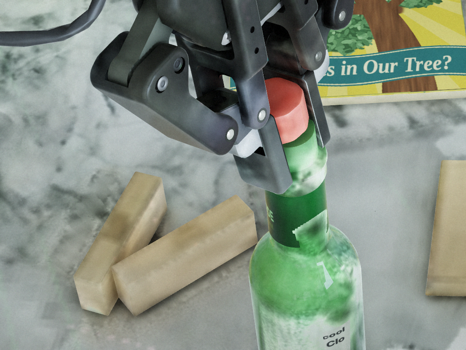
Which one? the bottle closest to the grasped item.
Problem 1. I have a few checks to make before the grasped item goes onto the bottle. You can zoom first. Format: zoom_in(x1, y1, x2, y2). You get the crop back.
zoom_in(220, 60, 350, 190)
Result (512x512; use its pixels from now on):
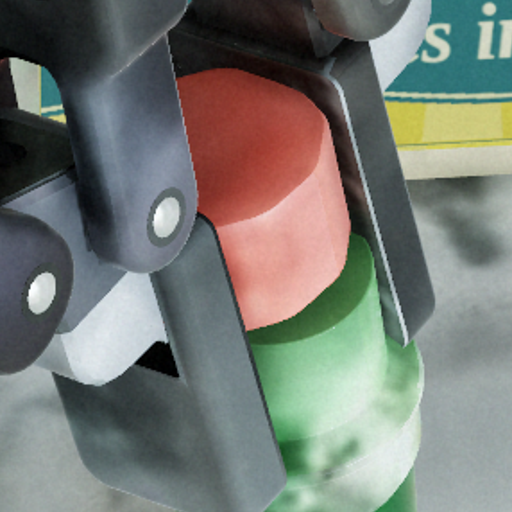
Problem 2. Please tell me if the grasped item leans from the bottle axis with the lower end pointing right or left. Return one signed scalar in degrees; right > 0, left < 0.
5
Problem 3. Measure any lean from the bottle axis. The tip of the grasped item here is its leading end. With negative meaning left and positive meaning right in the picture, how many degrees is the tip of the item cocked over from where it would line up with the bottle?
5°
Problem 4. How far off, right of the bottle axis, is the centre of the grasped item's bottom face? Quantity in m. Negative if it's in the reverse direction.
-0.004
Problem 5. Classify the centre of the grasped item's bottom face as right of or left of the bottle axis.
left
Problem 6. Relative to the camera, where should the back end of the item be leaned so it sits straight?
Toward the camera
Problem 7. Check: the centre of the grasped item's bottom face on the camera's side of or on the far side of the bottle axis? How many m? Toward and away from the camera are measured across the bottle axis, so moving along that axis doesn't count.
0.000 m
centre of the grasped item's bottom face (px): [232, 254]
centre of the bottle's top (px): [270, 271]
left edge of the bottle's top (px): [166, 282]
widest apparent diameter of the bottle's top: 207 px
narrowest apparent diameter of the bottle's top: 148 px
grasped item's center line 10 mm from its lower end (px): [215, 179]
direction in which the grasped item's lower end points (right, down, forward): [0.18, 0.70, 0.69]
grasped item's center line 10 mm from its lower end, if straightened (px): [224, 182]
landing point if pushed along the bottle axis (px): [234, 271]
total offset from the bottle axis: 0.004 m
